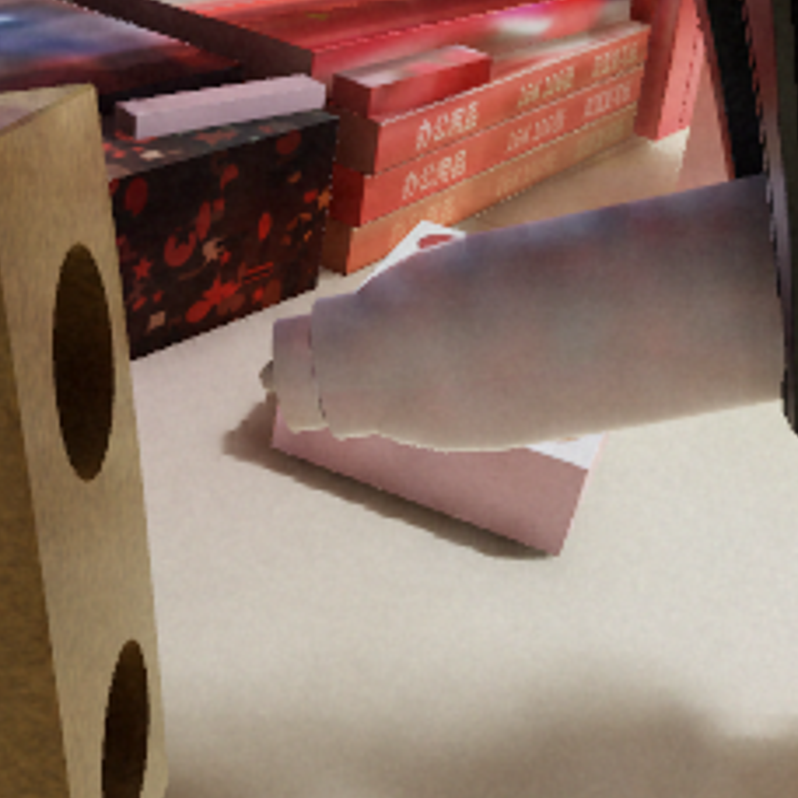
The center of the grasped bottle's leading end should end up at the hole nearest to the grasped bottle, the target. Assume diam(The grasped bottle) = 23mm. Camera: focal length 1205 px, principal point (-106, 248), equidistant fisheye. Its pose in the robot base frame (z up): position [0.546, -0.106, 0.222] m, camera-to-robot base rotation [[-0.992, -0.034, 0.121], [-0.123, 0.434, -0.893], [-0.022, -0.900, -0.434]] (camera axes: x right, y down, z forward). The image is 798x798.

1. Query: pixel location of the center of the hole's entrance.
(86, 362)
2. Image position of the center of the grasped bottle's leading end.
(260, 379)
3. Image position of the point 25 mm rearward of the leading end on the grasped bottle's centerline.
(480, 342)
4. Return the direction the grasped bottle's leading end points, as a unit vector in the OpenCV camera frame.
[-0.84, 0.18, 0.51]
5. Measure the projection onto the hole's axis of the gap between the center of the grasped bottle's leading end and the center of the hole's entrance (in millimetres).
20
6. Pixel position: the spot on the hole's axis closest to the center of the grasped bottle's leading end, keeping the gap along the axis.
(258, 353)
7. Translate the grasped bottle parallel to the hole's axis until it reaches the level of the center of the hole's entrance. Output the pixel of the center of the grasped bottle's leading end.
(89, 387)
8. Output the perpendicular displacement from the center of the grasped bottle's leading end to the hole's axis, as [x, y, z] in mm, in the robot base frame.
[0.5, -0.7, 2.9]
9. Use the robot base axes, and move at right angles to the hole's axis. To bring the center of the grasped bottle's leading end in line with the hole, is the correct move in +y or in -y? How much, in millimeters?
1 mm -y
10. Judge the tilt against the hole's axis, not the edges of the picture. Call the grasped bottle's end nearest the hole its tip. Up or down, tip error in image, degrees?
Down 6°
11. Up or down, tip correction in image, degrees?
Up 6°
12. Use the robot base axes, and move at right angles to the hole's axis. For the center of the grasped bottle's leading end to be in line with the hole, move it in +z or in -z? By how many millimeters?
3 mm +z
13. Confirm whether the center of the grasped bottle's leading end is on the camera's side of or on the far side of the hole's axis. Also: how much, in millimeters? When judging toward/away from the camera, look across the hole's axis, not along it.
1 mm to the far side
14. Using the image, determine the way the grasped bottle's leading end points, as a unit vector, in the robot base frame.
[0.89, -0.27, -0.37]
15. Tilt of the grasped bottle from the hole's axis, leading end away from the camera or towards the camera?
away
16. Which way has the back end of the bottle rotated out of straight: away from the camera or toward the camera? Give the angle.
Toward the camera, 8°
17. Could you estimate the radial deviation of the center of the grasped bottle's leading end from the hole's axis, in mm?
3
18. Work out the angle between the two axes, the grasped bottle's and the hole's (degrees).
10
